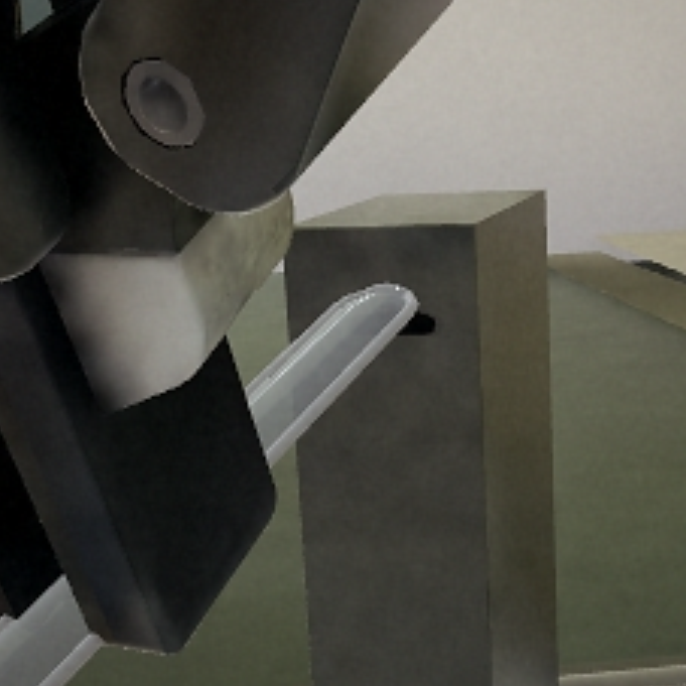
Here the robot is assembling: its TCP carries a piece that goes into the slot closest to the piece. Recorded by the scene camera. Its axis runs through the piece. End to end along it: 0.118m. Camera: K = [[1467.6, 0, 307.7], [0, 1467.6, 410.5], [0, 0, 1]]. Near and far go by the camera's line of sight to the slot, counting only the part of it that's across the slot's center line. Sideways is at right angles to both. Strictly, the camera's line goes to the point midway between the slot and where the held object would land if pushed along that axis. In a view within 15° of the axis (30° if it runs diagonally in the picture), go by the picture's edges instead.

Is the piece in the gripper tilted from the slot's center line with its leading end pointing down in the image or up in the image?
up
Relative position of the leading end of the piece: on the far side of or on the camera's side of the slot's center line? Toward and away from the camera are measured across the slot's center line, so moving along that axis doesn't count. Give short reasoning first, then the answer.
Leading end at [390, 289], slot at [391, 322]
Gap along the axis ≈ 8.7 mm
Pushed straight in, it lands at [410, 278]
Its miss has a component of 38.8 px towards the camera
Scale that way ≈ 7.69 px/mm
Offset = 38.8 / 7.69 = 5.0 mm
=> camera's side
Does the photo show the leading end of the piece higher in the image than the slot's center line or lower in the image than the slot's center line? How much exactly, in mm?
higher, 3.6 mm
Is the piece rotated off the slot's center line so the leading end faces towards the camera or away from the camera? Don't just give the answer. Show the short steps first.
If it were straight, the piece would be seen about 19° from end-on
It's seen about 37° from end-on
Its back end leans 37 - 19 = 18° away from the camera, so its leading end points towards the camera
=> towards
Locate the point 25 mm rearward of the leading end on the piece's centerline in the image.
[288, 392]
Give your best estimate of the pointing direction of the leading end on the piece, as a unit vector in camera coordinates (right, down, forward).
[0.47, -0.49, 0.73]
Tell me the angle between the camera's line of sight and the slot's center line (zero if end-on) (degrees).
20°
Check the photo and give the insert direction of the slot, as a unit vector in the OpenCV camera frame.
[0.34, -0.23, 0.91]
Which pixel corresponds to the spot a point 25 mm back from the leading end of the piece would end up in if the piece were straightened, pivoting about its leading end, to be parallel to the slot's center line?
[318, 327]
